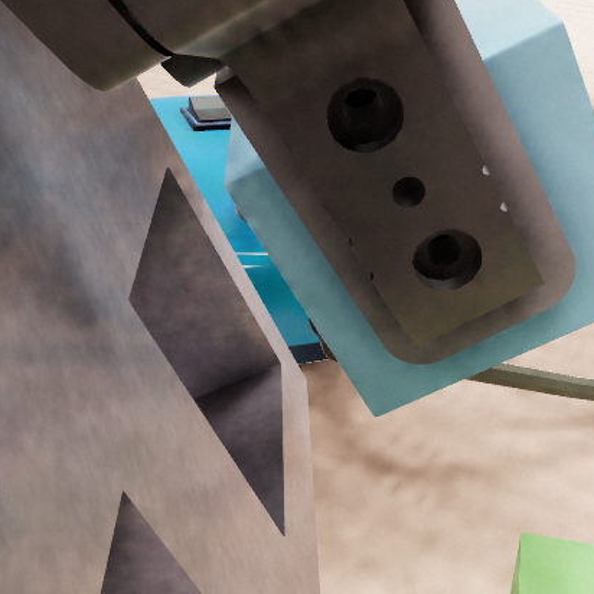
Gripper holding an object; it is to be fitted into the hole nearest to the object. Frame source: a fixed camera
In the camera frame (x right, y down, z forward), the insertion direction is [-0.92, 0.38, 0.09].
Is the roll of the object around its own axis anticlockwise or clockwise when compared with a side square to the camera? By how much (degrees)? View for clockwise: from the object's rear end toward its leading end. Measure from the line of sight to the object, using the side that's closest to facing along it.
26° anticlockwise
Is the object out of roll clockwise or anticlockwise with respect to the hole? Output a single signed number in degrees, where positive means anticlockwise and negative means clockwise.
2
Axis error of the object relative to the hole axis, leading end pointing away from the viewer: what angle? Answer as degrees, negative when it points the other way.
3
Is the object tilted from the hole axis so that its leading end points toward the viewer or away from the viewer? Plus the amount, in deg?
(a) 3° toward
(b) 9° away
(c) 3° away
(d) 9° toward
c
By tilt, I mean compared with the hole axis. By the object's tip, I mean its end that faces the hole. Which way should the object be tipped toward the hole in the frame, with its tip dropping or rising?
rising
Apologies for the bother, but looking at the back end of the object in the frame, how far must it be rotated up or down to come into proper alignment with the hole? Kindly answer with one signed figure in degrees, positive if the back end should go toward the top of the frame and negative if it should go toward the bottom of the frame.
-3°
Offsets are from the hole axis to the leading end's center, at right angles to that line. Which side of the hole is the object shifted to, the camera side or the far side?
The camera side, 1.4 mm.
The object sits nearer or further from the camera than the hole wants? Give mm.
Nearer, 1.4 mm.
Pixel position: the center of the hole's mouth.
(222, 339)
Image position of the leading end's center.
(301, 236)
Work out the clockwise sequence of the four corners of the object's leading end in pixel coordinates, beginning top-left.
(235, 72), (351, 268), (374, 420), (221, 186)
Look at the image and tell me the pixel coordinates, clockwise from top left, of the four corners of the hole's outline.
(167, 164), (281, 363), (285, 539), (128, 300)
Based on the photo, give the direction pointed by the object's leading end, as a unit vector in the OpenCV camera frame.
[-0.90, 0.42, 0.14]
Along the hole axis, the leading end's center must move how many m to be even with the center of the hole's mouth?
0.0147 m
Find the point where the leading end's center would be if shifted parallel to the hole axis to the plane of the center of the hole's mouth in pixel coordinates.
(193, 281)
